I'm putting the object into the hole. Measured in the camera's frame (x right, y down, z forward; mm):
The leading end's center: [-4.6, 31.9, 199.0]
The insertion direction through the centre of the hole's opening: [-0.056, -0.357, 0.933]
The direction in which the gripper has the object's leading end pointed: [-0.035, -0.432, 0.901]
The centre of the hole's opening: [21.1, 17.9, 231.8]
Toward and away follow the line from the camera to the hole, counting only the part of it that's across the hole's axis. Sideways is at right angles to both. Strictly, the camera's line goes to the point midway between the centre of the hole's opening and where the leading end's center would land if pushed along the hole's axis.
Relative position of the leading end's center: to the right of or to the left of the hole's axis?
Left
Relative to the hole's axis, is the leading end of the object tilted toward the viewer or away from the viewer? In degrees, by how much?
Toward, 4°
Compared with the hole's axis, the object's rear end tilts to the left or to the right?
Left
